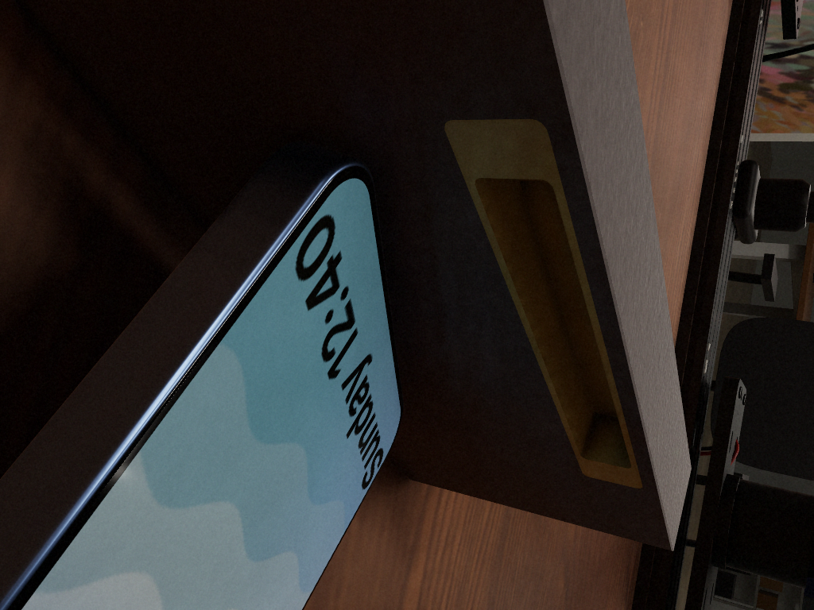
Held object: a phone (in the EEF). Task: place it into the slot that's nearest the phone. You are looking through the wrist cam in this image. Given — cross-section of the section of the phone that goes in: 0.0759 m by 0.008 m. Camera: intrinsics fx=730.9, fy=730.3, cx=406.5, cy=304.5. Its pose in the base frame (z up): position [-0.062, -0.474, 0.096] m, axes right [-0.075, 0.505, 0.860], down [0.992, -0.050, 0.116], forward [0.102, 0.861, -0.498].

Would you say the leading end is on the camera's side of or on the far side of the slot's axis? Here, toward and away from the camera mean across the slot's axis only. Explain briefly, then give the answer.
Leading end at (371,304), slot at (570,356)
Gap along the axis ≈ 6.3 mm
Pushed straight in, it lands at (387,273)
Its miss has a component of 8.3 px towards the camera
Scale that way ≈ 3.13 px/mm
Offset = 8.3 / 3.13 = 2.7 mm
=> Camera's side
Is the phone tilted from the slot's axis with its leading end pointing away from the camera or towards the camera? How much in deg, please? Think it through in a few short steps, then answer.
Leading end at (371,304)
30 mm back along its center line: (264,473)
If it were straight, that would be at (282,483)
The difference has a component of 1.4 px towards the camera
At about 1.97 px/mm, that's 1.4 / 1.97 = 0.7 mm
Its tail end leans asin(0.7 / 30) = 1° that way, so its leading end points away from the camera
=> 1° away
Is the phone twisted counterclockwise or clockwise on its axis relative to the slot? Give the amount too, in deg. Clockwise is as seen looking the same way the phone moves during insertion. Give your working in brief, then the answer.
Across its leading end, its midline runs from (349,295) to (394,314)
Matched to the slot, that would run from (351,300) to (393,309)
So it's rolled about 17° clockwise
=> 17° clockwise
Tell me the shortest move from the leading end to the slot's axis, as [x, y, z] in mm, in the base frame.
[10.8, 13.2, 26.4]
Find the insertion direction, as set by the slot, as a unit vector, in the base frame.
[-0.77, 0.63, 0.00]
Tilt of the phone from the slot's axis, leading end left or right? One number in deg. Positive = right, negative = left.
+5
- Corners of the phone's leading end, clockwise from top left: (314,134), (374,153), (407,410), (370,394)
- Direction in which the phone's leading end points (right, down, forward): [0.46, -0.75, 0.48]
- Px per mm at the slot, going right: 6.5
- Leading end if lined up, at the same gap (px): (559,390)
